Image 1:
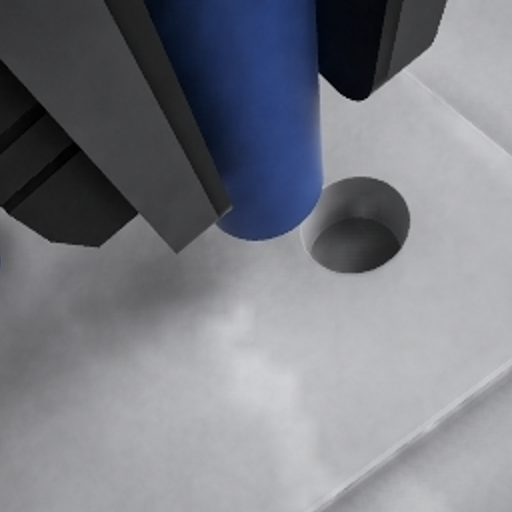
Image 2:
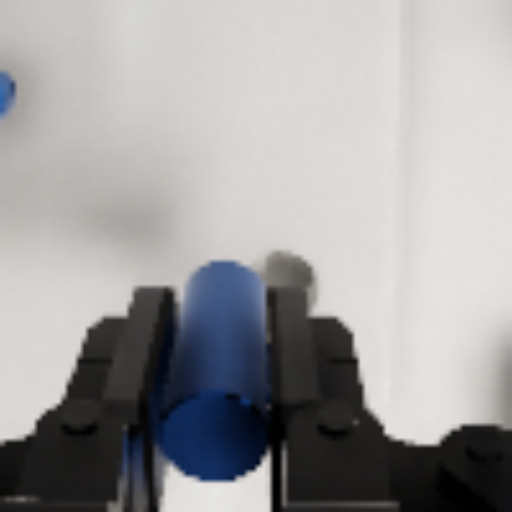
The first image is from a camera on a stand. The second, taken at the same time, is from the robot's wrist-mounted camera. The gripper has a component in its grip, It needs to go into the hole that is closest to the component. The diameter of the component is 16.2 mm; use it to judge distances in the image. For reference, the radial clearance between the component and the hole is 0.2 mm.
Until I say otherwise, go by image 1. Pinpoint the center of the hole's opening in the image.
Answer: [353, 223]

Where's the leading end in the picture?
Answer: [261, 184]

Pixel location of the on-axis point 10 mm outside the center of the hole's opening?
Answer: [353, 190]

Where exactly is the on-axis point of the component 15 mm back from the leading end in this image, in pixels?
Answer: [239, 108]

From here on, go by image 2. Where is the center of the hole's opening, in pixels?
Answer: [279, 289]

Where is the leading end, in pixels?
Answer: [224, 297]

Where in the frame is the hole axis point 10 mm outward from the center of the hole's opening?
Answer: [280, 307]

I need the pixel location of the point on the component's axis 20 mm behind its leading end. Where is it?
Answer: [221, 346]

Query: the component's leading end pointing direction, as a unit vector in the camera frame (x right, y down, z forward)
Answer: [0.02, -0.30, 0.95]

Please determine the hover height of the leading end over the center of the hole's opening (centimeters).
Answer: 1.8

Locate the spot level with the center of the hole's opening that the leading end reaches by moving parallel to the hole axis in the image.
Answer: [228, 266]

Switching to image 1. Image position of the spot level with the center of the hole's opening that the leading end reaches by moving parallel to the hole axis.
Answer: [281, 244]

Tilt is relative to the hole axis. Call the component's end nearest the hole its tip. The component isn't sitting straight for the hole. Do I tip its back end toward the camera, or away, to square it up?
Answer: Away

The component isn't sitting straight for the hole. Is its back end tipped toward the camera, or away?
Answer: Toward

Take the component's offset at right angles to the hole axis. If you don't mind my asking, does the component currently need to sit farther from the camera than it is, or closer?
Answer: farther

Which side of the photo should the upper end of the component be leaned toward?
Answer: The left.

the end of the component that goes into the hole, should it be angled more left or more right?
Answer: right

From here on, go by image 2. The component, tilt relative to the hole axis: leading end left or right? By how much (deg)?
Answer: 0°
